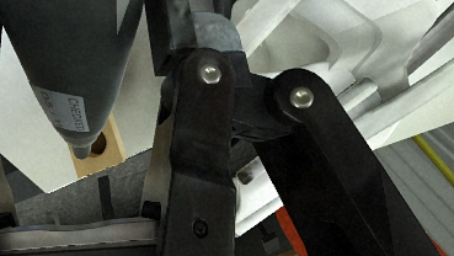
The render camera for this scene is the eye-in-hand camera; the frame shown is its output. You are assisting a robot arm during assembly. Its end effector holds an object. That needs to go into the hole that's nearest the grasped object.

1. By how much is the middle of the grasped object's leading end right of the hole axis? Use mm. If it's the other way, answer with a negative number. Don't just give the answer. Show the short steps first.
Leading end at (81, 150), hole at (92, 142)
Gap along the axis ≈ 28.7 mm
Pushed straight in, it lands at (89, 148)
Its miss has a component of 3.5 px left
Scale that way ≈ 1.49 px/mm
Offset = 3.5 / 1.49 = 2.3 mm
So: -2.3

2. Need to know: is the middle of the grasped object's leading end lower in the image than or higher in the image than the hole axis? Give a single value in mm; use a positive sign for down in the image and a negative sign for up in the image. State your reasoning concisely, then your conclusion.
Leading end at (81, 150), hole at (92, 142)
Gap along the axis ≈ 28.7 mm
Pushed straight in, it lands at (89, 148)
Its miss has a component of 5.2 px down in the image
Scale that way ≈ 1.61 px/mm
Offset = 5.2 / 1.61 = 3.2 mm
So: 3.2

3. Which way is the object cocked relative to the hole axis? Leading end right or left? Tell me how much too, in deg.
7 deg left

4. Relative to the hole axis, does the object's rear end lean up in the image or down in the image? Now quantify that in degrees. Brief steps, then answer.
Leading end at (81, 150)
50 mm back along its center line: (79, 110)
If it were straight, that would be at (62, 157)
The difference has a component of 47.1 px up in the image
At about 2.28 px/mm, that's 47.1 / 2.28 = 20.7 mm
Its rear end leans asin(20.7 / 50) = 24° that way, so its leading end points down in the image
So: 24 deg up

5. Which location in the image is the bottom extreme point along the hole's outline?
(92, 157)

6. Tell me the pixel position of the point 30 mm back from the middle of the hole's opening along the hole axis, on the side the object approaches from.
(85, 145)

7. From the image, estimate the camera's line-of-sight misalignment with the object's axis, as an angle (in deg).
21

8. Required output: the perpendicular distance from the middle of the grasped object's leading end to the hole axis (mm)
4.0
